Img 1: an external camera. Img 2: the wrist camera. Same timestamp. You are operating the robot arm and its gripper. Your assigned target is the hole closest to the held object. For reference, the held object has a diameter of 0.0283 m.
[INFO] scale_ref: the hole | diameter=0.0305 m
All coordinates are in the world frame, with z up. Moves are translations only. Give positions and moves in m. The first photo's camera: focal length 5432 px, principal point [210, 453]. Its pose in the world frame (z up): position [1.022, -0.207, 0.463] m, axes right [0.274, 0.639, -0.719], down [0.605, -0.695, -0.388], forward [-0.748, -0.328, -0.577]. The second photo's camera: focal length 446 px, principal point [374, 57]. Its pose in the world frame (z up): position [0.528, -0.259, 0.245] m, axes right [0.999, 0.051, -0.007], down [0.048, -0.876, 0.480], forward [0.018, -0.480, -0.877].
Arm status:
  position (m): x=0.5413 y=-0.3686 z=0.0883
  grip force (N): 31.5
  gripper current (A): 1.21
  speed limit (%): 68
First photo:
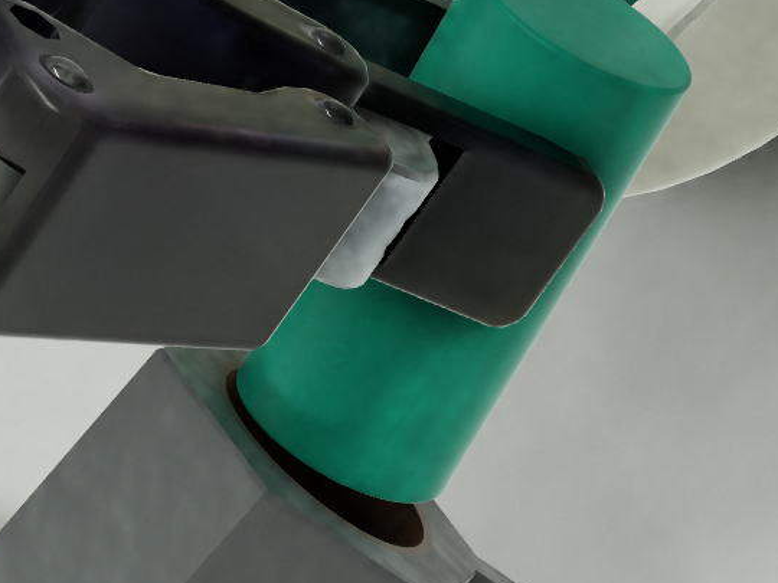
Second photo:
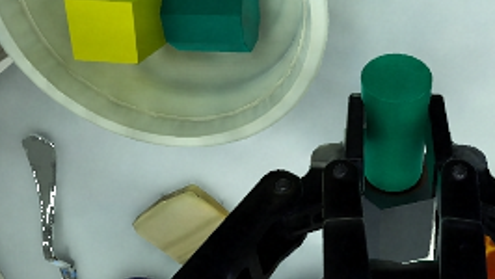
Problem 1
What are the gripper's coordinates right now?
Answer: x=0.5413 y=-0.3686 z=0.0883
